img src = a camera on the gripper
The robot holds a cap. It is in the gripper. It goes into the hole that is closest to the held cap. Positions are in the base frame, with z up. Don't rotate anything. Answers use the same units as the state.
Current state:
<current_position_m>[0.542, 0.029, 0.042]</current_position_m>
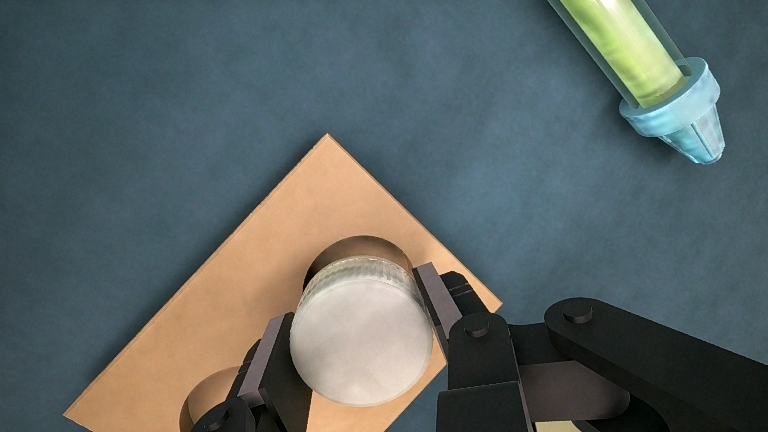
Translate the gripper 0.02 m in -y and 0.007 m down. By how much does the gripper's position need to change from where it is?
[0.000, -0.020, -0.007]
